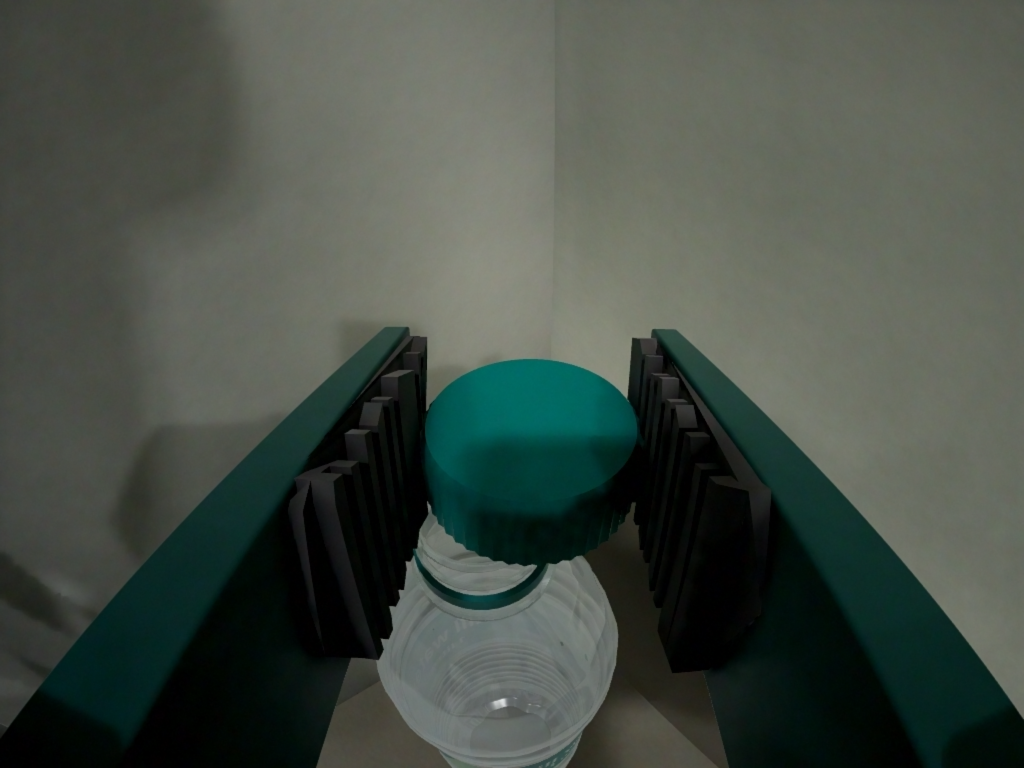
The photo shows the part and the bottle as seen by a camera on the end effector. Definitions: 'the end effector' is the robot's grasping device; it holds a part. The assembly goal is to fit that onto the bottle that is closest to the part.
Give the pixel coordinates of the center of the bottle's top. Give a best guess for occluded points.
[477, 509]
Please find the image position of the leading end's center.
[530, 478]
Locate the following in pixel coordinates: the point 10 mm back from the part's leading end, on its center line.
[531, 430]
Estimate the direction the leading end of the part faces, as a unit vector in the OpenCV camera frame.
[0.02, 0.79, 0.61]
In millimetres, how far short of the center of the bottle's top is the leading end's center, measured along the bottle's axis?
22 mm
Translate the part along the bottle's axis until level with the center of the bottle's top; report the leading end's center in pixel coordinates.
[530, 551]
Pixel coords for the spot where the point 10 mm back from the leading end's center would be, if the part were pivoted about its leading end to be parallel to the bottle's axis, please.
[530, 432]
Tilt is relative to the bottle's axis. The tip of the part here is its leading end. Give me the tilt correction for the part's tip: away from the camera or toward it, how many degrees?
Away from the camera, 3°
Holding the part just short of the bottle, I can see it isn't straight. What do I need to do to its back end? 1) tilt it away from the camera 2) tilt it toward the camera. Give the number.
2
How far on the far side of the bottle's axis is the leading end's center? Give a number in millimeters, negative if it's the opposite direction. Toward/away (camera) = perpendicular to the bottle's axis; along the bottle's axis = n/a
-11
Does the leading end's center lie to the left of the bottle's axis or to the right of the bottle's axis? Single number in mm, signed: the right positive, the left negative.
+9
